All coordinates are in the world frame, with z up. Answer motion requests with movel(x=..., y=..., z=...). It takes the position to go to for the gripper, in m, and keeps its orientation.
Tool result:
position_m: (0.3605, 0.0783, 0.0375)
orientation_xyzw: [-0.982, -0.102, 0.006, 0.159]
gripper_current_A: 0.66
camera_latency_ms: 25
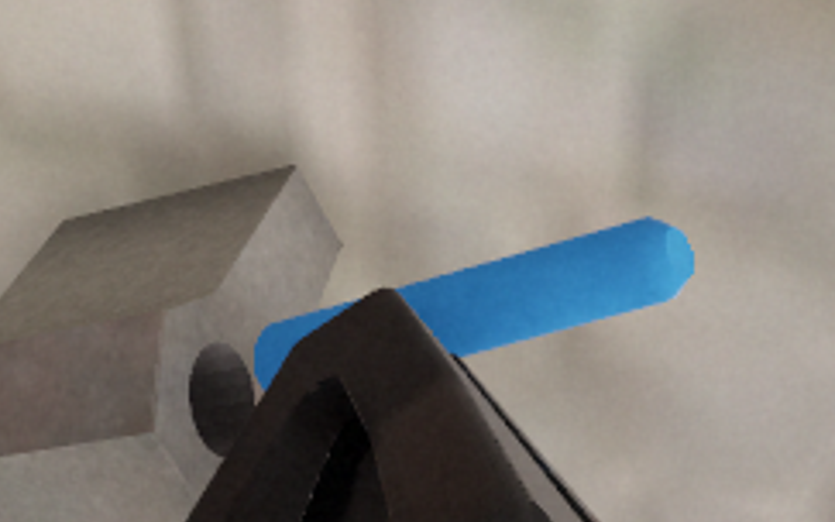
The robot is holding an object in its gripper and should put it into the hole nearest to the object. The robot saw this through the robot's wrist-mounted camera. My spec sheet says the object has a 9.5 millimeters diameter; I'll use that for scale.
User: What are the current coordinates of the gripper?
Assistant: (0.3605, 0.0783, 0.0375)
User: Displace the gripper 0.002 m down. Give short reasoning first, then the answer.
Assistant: Now at (0.3605, 0.0783, 0.0375)
Move by (0.0000, 0.0000, -0.0020)
x: 0.3605 + 0.0000 = 0.3605
y: 0.0783 + 0.0000 = 0.0783
z: 0.0375 - 0.0020 = 0.0355
Final answer: movel(x=0.3605, y=0.0783, z=0.0355)
